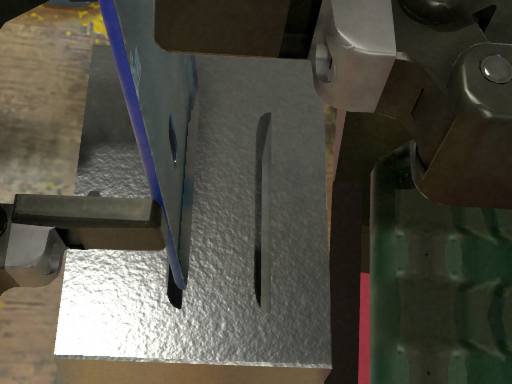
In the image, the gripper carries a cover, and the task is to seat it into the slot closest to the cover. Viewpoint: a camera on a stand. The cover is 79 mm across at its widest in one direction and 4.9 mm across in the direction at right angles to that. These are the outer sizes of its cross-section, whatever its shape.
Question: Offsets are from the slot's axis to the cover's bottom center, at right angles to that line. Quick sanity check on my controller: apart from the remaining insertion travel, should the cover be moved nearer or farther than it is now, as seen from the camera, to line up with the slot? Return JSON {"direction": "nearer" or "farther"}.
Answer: {"direction": "nearer"}

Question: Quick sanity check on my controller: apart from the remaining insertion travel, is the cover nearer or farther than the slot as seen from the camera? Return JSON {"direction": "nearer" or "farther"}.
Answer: {"direction": "farther"}

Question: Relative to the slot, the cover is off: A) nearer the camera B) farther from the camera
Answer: B

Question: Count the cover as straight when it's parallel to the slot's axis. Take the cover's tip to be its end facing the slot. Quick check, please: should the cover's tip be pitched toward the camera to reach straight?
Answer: Yes

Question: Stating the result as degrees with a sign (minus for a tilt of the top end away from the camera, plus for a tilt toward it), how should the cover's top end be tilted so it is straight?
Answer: -2°

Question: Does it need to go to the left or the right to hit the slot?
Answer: left

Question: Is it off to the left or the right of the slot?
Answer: right

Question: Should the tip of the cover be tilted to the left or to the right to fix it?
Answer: The tip should be tilted to the left.

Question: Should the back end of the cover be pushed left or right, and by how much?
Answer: Right, 5°

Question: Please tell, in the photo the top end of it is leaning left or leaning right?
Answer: left
